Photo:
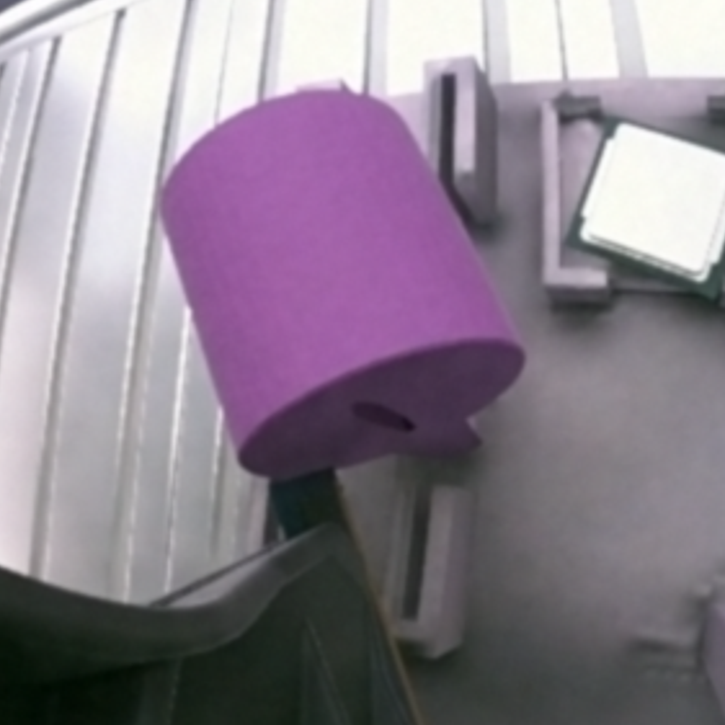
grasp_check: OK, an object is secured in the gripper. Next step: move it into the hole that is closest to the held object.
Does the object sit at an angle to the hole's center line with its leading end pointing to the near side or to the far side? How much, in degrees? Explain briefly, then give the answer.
If it were straight, the object would be seen about 76° from end-on
It's seen about 89° from end-on
Its tail end leans 89 - 76 = 13° to the far side, so its leading end points to the near side
Answer: near side, 13 degrees
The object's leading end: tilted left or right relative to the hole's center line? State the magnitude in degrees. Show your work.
Leading end at x=303, y=474
10 mm back along its center line: x=321, y=526
If it were straight, that would be at x=320, y=525
The difference has a component of 0.0 px left
At about 5.51 px/mm, that's 0.0 / 5.51 = 0.0 mm
Its tail end leans asin(0.0 / 10) = 0° that way
Answer: 0 degrees
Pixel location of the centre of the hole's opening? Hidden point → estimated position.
x=385, y=418
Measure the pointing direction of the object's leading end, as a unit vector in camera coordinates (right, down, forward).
[-0.34, -0.94, 0.02]
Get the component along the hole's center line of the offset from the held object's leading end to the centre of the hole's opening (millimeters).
3.9 mm
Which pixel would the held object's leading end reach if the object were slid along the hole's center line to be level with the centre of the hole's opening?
x=296, y=455
